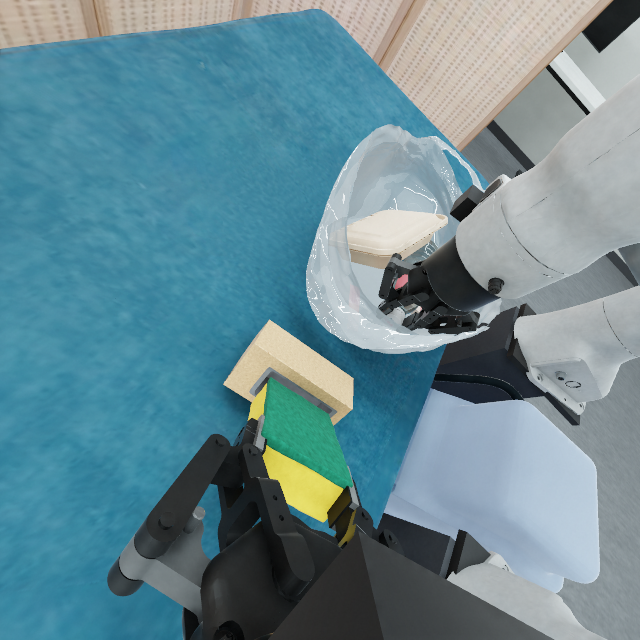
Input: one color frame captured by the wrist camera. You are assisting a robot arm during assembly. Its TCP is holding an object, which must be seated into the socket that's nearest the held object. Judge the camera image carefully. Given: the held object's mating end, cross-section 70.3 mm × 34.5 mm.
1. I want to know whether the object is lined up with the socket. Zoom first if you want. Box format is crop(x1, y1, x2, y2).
crop(160, 360, 390, 590)
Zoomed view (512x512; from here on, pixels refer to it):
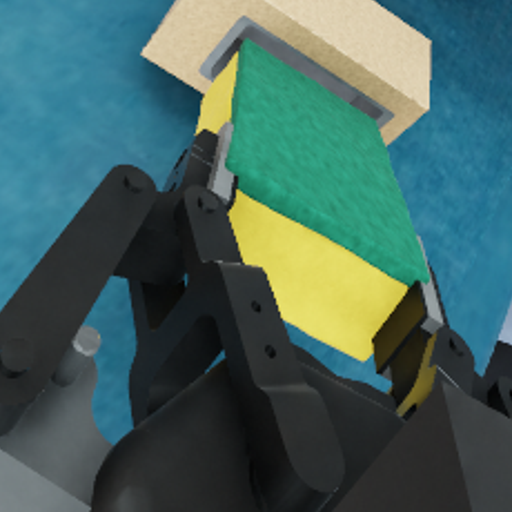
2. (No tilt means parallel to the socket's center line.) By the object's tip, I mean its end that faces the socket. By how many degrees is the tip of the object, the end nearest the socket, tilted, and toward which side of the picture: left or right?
9° to the left
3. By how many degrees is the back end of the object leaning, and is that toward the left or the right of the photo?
9°, toward the right.
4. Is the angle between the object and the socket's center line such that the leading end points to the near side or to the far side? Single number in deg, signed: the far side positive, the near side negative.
21
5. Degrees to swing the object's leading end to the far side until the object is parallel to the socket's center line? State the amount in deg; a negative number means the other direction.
-21
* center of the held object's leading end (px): [290, 109]
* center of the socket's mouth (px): [295, 93]
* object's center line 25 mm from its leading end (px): [291, 138]
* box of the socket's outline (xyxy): [206, 22, 385, 156]
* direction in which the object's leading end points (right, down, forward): [-0.13, -0.14, 0.98]
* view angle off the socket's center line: 44°
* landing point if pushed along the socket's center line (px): [294, 95]
